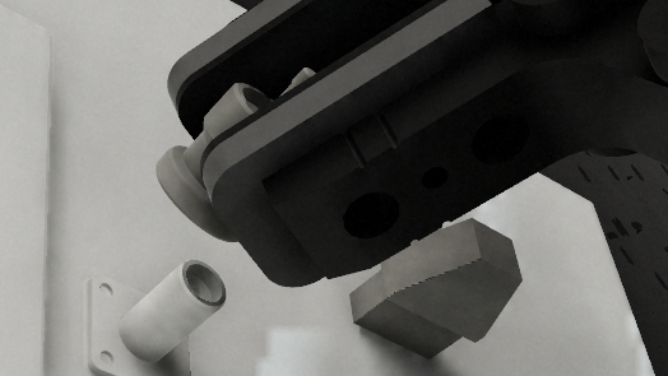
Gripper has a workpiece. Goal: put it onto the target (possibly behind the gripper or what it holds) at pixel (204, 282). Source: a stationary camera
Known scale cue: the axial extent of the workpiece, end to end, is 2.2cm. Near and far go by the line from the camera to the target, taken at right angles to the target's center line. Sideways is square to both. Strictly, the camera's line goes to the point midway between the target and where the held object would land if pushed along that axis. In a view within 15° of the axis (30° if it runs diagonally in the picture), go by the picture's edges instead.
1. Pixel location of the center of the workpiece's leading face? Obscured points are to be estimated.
x=197, y=202

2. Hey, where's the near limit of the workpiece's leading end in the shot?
x=181, y=213

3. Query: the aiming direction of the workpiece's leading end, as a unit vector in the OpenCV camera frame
[-0.62, 0.68, 0.40]

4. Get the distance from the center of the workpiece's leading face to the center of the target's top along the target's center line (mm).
13.2

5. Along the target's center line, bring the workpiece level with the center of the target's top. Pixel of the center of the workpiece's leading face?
x=139, y=258

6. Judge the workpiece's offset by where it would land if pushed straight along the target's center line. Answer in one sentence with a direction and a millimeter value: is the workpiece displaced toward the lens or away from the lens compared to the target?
It is displaced 7.2 mm toward the lens.

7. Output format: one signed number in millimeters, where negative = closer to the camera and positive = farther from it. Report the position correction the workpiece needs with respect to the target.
7.2

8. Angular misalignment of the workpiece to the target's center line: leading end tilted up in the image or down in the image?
down

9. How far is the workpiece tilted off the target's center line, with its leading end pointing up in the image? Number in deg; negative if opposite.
-3

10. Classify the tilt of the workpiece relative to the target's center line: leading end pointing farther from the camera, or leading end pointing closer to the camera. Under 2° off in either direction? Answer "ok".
closer

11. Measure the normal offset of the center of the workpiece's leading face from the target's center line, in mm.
11.1
